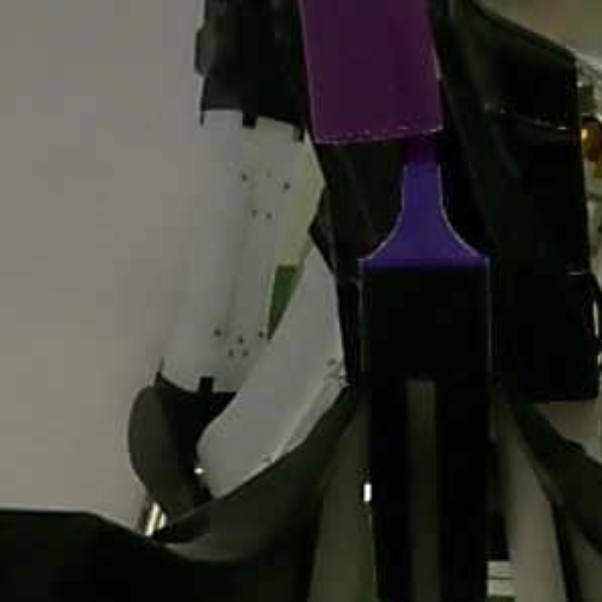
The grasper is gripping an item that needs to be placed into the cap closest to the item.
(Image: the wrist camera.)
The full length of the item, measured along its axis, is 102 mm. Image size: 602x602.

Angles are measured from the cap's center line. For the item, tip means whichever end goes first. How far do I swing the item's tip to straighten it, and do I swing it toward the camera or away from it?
3.7°, toward the camera

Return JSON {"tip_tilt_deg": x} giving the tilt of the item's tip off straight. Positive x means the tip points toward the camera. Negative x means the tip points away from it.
{"tip_tilt_deg": -3.7}

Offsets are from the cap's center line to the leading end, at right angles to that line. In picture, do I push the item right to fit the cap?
No

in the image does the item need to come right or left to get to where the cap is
left

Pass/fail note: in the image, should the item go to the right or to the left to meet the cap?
To the left

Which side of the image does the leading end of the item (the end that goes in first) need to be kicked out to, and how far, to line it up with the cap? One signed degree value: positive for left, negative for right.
4.7°

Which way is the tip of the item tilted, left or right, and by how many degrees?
Right, 4.7 degrees

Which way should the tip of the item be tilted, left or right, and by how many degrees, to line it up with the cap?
Left, 4.7 degrees
